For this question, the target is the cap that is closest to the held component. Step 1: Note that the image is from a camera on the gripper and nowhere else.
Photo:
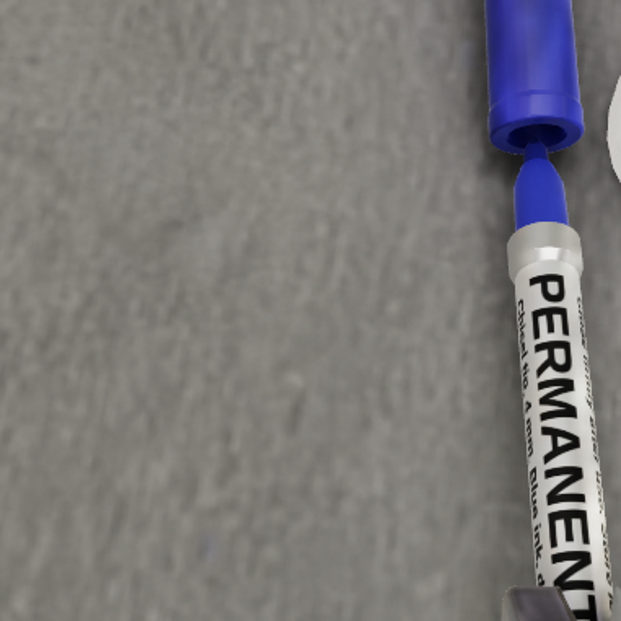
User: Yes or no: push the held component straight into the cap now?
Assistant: No. Swing the held component's tail end 20° to the far side, pivoting on its leading end. Then push it straight in.

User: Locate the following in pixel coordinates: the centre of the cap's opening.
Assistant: [536, 137]

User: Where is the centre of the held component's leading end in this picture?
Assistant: [534, 139]

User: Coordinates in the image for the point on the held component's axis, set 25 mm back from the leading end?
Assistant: [544, 255]

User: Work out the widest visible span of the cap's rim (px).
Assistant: 57

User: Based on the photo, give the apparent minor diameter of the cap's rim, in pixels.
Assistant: 23

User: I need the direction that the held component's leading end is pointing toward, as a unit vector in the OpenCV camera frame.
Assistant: [0.01, -0.83, 0.56]

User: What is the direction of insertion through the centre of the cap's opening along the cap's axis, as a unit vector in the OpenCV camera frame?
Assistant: [-0.03, -0.97, 0.25]

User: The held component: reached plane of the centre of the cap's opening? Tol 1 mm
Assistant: yes

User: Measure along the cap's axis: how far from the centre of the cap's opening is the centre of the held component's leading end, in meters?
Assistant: 0.0004 m

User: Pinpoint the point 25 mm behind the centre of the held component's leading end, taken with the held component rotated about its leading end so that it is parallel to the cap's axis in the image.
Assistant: [543, 281]

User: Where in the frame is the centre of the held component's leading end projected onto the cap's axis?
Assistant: [536, 139]

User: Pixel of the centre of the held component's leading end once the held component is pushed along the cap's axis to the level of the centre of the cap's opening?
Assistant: [534, 136]

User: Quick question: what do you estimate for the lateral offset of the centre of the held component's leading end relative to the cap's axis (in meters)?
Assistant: 0.0004
